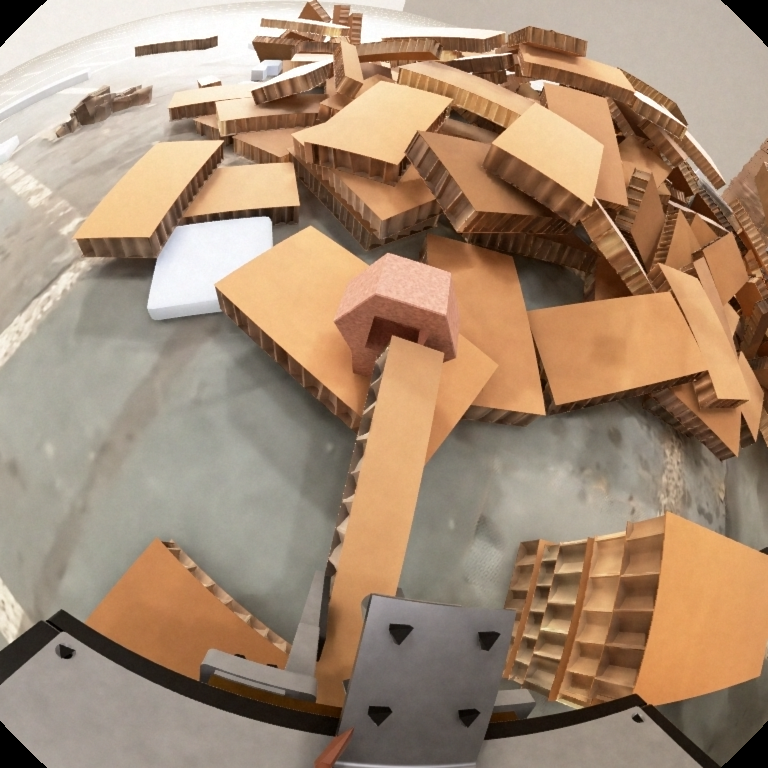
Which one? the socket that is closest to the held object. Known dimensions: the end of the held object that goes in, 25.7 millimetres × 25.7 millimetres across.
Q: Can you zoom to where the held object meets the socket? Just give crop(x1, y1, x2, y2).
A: crop(240, 280, 580, 620)
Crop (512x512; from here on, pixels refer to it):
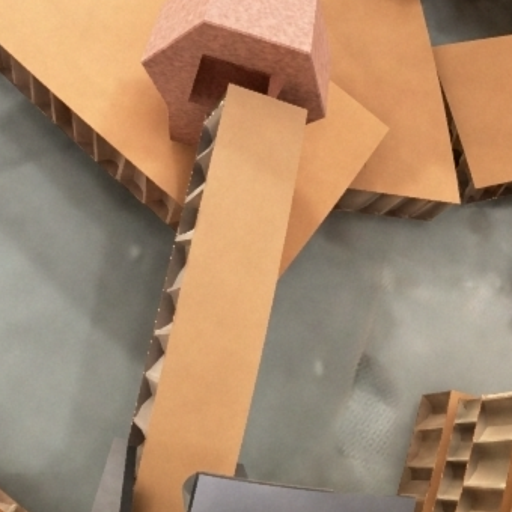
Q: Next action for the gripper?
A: Swing the held object's rear end 10 degrees to the near side, pivoting on its leading end. Turn it 6 degrees counterclockwise, as seen from its rear end. Shift the held object 7.7 mm left and 3.0 mm to the near side. Then push it straight in.
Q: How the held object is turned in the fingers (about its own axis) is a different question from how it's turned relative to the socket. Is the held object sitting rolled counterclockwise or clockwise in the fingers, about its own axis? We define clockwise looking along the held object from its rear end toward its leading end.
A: clockwise
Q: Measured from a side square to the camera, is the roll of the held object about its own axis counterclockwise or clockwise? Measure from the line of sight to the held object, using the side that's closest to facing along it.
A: clockwise
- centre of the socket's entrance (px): [234, 90]
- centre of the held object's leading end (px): [254, 111]
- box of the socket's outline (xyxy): [187, 53, 286, 123]
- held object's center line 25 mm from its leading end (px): [239, 184]
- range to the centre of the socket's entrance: 17.0 cm
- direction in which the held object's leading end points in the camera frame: [0.21, -0.92, 0.32]
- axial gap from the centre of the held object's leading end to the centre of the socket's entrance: 4.1 mm
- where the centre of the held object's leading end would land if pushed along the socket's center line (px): [256, 101]
